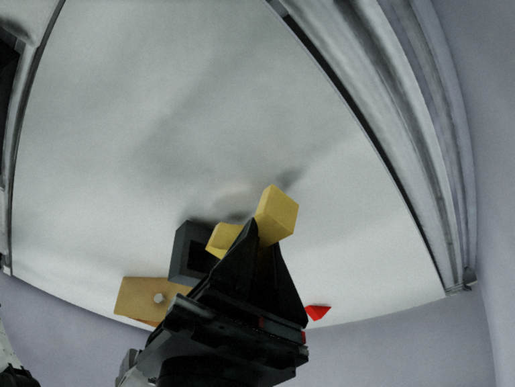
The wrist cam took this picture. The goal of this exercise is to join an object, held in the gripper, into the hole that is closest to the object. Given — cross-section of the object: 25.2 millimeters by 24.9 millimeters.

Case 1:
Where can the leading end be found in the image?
[222, 245]

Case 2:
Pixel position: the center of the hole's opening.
[202, 257]

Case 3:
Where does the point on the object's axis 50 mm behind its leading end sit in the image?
[258, 223]

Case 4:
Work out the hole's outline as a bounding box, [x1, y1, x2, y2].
[186, 239, 217, 275]

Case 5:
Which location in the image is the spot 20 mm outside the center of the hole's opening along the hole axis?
[213, 250]

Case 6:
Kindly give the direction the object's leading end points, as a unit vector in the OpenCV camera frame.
[-0.59, 0.44, 0.67]

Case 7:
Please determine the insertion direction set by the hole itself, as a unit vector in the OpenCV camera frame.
[-0.60, 0.47, 0.65]

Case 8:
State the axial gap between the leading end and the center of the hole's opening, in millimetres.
17.2 mm

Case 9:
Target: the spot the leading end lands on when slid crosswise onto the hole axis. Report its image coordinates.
[212, 251]

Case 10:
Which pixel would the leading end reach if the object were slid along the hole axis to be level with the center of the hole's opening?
[212, 251]

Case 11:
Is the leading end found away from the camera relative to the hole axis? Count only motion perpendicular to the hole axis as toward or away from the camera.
yes

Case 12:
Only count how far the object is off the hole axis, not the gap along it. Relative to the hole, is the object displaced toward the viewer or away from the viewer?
Away from the viewer

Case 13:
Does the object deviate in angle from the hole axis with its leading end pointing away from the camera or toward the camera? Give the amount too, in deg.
away, 2 degrees

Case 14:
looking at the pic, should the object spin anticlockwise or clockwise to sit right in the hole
anticlockwise

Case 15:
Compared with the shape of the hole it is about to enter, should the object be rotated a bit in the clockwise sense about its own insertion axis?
No

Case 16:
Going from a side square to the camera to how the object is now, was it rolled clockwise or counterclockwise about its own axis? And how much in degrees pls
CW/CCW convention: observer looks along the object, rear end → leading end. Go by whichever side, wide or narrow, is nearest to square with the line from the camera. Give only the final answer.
counterclockwise, 31 degrees
